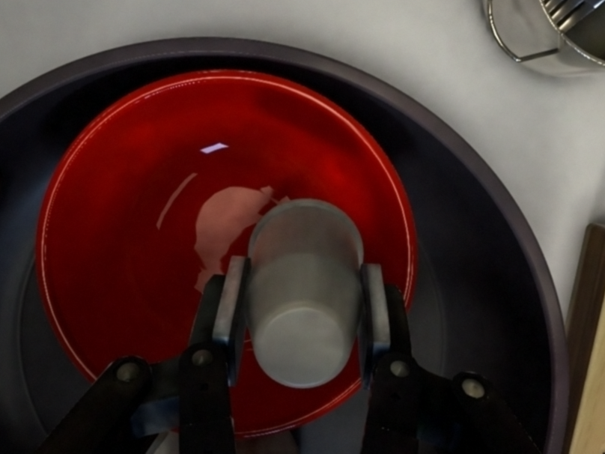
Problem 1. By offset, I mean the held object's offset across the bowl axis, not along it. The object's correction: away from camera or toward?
Away from the camera.
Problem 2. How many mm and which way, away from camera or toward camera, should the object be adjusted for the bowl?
15 mm away from the camera.
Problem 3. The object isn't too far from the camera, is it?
No, it isn't.
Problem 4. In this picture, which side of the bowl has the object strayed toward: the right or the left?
It has strayed toward the right.
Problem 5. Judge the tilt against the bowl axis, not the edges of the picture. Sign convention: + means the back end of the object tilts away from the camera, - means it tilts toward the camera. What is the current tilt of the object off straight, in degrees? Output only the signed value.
+7
